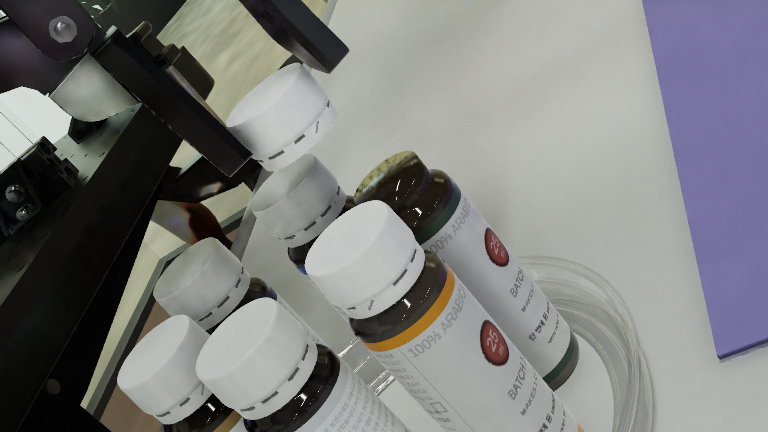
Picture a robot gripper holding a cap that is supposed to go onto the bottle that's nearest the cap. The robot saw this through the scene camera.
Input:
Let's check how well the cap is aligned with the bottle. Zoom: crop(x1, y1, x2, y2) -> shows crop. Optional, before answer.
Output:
crop(190, 70, 430, 310)
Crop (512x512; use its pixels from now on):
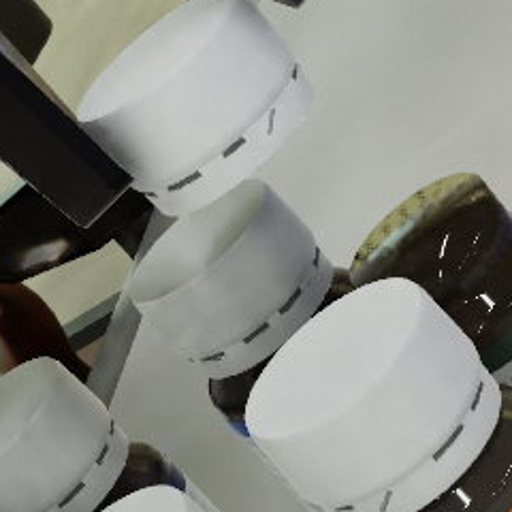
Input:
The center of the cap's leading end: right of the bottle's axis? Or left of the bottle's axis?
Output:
Left
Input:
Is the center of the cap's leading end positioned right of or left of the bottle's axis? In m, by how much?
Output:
Left, 0.009 m
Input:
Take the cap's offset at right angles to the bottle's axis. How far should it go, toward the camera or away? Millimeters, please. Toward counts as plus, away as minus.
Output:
-2 mm
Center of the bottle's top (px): (415,229)
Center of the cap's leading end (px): (238,149)
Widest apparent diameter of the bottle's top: 166 px
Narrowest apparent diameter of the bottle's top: 62 px
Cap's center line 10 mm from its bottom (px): (176,76)
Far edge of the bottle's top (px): (394,207)
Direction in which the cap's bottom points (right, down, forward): [0.60, 0.71, 0.38]
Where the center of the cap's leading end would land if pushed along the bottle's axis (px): (358,288)
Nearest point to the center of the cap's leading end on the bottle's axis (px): (298,88)
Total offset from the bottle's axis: 0.009 m
